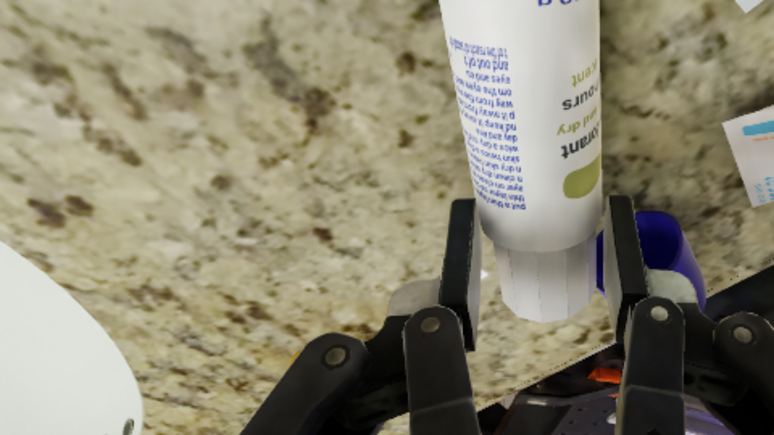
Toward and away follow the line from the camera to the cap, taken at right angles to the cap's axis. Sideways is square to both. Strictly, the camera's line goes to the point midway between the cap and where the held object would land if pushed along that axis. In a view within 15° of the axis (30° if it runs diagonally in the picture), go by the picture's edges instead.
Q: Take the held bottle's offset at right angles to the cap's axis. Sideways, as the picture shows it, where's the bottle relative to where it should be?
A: Too far left
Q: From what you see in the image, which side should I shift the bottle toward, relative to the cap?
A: The right
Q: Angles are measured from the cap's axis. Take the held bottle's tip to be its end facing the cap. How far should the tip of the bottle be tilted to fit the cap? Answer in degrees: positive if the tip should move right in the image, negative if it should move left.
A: +23.0°
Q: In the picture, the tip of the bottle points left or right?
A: left
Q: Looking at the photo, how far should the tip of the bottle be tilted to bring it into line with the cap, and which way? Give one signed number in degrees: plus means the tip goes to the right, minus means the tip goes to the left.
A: 23.0°
